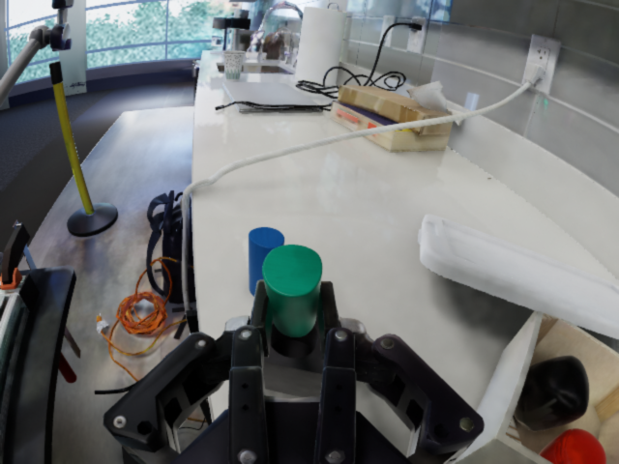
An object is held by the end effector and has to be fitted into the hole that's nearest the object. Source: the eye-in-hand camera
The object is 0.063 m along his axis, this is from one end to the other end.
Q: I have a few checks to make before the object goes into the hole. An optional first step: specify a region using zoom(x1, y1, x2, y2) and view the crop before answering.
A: zoom(160, 190, 400, 430)
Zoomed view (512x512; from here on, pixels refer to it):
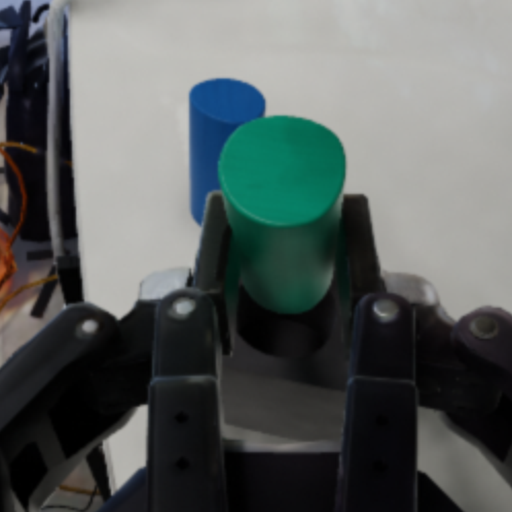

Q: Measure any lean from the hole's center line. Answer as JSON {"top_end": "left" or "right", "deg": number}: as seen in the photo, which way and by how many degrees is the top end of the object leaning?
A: {"top_end": "left", "deg": 3}

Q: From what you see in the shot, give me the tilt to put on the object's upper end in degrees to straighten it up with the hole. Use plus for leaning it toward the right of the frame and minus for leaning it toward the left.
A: 3°

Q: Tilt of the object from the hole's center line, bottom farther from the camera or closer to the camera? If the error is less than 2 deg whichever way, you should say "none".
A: farther

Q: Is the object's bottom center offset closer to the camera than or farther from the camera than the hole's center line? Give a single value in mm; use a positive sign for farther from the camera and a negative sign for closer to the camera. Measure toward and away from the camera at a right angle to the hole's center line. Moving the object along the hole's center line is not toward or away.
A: 4.0

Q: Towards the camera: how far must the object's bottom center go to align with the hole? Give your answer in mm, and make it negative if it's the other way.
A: 4.0

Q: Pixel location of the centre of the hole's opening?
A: (284, 312)

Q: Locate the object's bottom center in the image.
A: (287, 269)

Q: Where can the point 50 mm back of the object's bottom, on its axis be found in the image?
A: (284, 193)

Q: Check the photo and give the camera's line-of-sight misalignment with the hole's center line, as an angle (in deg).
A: 36 deg

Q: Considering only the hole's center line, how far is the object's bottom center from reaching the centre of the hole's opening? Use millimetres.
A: 15.8 mm

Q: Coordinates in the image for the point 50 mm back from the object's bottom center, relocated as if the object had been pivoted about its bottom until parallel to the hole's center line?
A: (304, 137)

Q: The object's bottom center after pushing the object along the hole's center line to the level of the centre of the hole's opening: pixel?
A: (283, 301)
